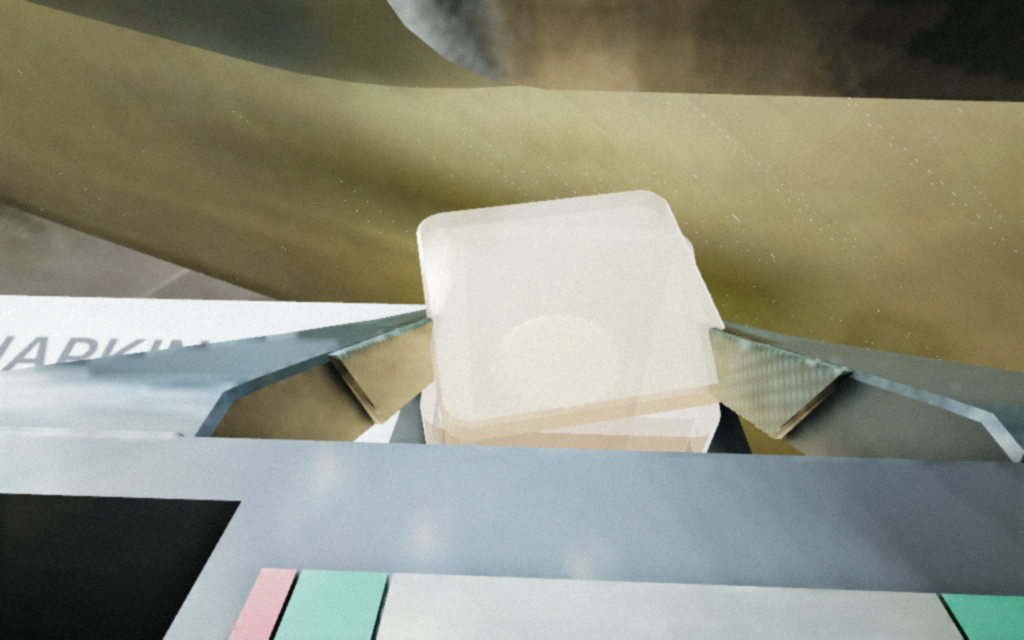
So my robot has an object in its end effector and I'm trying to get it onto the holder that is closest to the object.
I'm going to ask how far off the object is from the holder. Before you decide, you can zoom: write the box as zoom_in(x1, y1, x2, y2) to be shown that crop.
zoom_in(330, 70, 900, 640)
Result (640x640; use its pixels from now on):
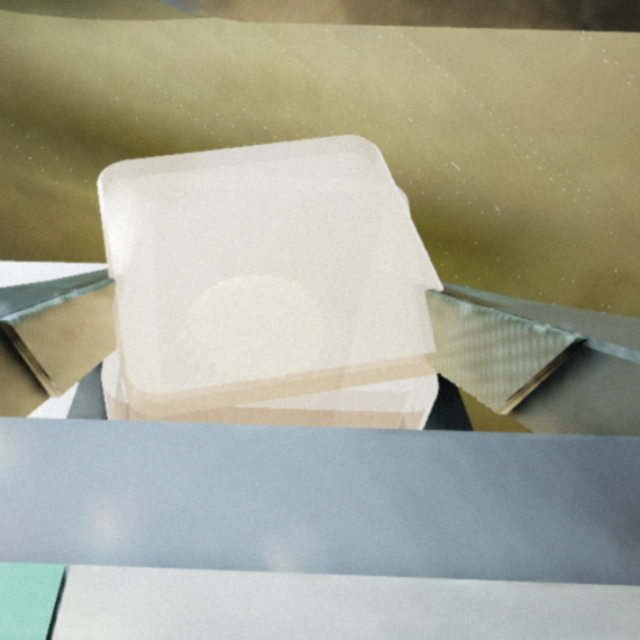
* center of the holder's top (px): [268, 278]
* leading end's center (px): [264, 267]
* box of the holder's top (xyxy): [95, 170, 446, 415]
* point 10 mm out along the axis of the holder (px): [274, 224]
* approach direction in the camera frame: [-0.01, 0.65, 0.76]
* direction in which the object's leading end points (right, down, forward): [-0.01, 0.64, 0.77]
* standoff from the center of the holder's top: 1.8 mm
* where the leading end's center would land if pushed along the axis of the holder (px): [263, 275]
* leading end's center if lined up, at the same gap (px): [269, 269]
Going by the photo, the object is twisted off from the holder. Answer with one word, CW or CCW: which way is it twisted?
CCW
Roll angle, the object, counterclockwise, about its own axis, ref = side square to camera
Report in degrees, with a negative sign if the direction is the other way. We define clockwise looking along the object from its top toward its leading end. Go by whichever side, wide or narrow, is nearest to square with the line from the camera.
17
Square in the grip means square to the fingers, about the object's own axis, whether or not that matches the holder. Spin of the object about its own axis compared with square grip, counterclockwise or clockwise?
counterclockwise
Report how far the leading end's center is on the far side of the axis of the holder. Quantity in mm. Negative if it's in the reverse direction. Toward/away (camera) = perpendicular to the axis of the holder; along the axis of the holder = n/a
0.3
